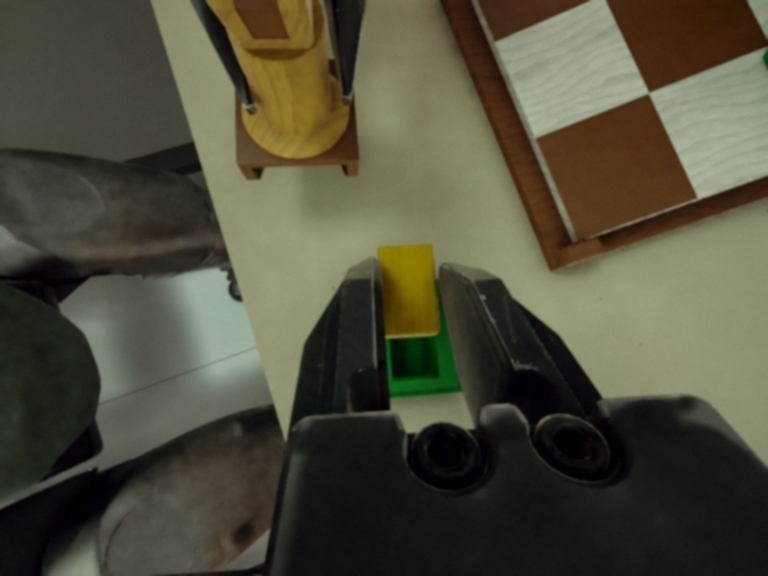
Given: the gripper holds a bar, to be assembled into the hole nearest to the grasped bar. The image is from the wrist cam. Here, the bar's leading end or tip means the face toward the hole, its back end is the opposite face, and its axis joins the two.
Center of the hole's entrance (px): [412, 341]
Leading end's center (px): [406, 295]
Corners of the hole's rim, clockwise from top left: [386, 305], [433, 303], [440, 378], [391, 382]
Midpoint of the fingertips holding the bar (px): [406, 273]
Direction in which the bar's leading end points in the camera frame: [0.01, 0.17, 0.99]

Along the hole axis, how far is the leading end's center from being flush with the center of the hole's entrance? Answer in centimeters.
Unclear when looking along the axis: about 1.70 to 3.20 cm. A look from the side would help.
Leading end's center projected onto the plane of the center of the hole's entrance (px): [398, 303]

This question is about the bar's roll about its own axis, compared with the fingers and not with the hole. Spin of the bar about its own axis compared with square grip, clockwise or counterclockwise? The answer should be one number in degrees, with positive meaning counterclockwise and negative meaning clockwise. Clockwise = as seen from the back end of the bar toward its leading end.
0

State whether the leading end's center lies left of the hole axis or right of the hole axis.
Left

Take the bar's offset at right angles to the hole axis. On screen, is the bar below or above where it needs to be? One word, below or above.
above

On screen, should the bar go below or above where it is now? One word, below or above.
below

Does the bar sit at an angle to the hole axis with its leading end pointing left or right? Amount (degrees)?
5 deg right

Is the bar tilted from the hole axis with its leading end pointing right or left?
Right
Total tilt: 5 deg
